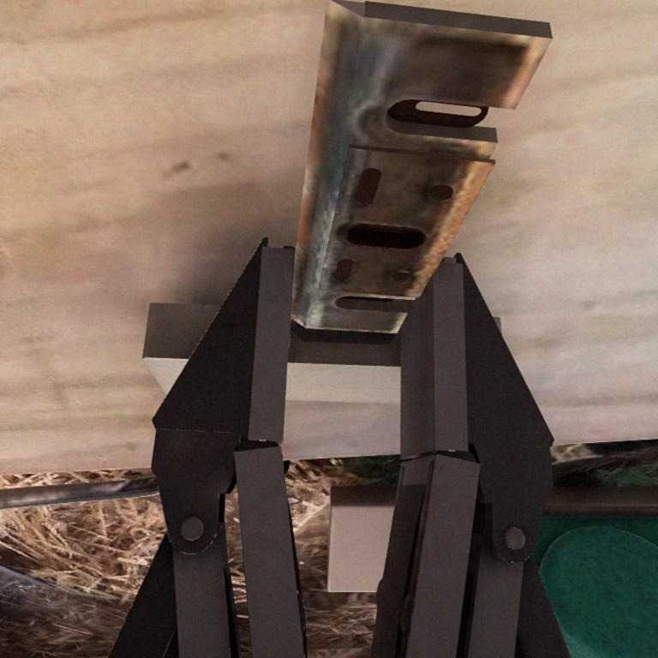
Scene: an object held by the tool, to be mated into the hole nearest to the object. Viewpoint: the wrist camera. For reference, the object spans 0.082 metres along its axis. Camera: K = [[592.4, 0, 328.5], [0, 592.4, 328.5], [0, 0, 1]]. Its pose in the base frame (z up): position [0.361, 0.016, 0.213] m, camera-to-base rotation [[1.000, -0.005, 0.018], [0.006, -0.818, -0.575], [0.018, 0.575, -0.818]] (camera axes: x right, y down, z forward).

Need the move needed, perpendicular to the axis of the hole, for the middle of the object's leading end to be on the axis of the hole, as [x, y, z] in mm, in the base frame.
[0.4, 0.2, -0.3]
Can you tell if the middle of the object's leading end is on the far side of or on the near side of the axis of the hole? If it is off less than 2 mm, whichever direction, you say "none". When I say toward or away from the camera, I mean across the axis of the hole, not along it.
none
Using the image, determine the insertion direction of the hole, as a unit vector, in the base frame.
[-0.05, -0.84, -0.54]
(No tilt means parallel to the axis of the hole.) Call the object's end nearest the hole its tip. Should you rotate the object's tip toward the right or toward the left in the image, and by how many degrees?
Toward the right, 2°
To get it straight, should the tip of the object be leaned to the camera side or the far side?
Lean it 3° to the far side.
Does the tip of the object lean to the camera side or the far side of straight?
It leans to the camera side, by 3°.
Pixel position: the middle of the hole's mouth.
(341, 332)
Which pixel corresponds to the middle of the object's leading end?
(342, 324)
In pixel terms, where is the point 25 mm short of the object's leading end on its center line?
(360, 271)
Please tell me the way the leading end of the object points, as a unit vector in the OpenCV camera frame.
[-0.12, 0.42, 0.90]
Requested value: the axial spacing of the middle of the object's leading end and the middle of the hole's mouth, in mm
6 mm
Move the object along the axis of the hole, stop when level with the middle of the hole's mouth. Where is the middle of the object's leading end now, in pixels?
(340, 334)
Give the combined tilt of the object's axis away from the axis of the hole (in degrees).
4°
